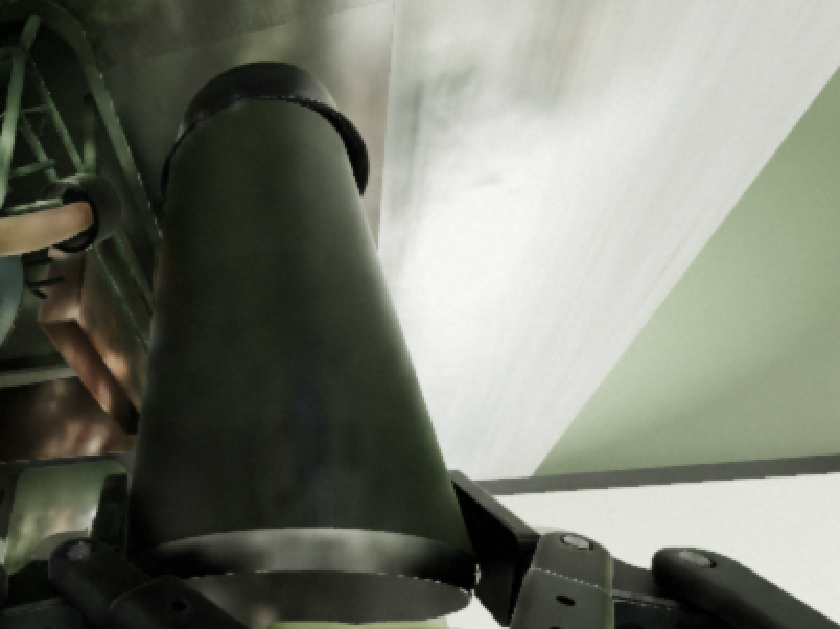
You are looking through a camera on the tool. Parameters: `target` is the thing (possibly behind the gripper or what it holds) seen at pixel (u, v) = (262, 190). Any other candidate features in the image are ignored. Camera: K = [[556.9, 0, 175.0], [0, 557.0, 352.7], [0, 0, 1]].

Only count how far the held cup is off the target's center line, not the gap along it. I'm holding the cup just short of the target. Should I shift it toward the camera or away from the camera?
I should shift it away from the camera.

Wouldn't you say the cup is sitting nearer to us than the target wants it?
Yes

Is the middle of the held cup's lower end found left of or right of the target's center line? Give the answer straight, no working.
Left

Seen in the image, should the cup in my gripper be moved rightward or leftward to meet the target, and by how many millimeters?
Rightward, 2.0 mm

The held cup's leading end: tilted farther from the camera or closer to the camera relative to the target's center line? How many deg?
Farther, 1 degree

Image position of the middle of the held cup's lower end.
x=256, y=181

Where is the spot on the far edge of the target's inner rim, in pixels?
x=269, y=256

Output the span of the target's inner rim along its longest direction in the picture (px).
200 px

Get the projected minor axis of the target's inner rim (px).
153 px

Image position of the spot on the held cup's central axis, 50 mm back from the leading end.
x=265, y=273

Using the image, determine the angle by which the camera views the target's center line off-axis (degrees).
41 degrees

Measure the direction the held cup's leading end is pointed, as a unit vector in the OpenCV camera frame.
[0.02, -0.82, 0.57]

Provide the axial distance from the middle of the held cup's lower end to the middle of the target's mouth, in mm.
4.4 mm

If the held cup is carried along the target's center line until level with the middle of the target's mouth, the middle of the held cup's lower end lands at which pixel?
x=255, y=174

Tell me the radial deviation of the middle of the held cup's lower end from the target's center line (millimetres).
9.3 mm
